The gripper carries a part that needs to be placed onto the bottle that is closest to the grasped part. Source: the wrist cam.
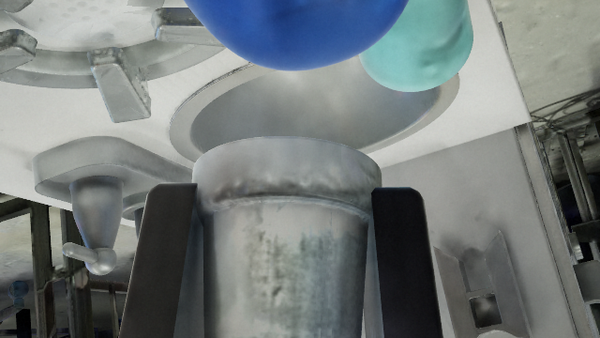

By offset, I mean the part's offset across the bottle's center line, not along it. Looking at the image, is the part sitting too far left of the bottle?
Yes
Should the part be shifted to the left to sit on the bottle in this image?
No
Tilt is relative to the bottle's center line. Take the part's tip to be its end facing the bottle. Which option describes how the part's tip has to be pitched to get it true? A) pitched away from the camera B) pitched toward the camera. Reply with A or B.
B
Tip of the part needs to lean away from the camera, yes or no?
No
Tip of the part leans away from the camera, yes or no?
Yes
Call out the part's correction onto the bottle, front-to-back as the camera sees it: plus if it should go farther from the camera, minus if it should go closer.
-1.4 mm
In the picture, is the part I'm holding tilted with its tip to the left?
No
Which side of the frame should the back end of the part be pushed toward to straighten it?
Right
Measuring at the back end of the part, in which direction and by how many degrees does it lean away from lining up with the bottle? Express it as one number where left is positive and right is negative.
+11.1°
